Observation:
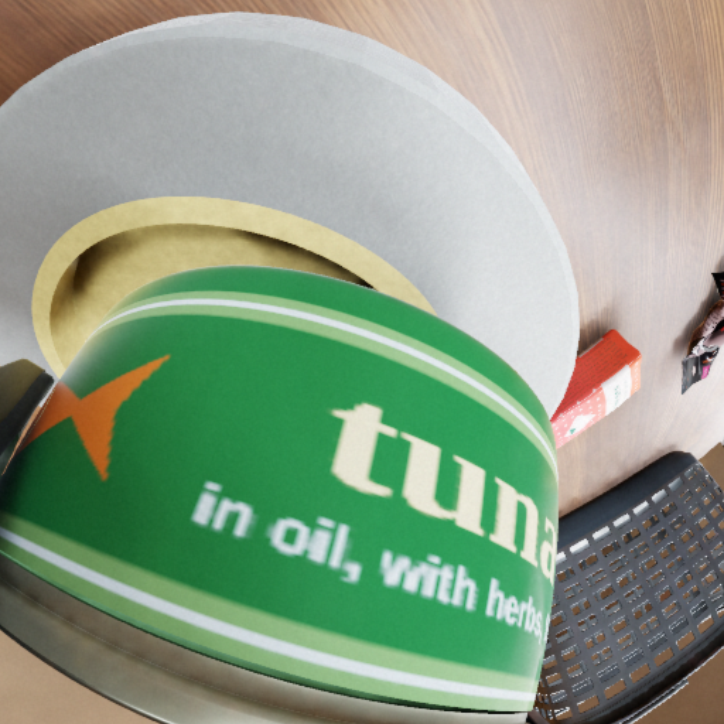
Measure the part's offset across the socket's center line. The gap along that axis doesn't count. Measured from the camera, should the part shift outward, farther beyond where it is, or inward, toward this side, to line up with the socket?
Outward
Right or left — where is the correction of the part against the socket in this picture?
Left
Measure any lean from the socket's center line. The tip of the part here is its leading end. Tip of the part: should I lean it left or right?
Left.
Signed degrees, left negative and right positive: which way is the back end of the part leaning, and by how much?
-6°
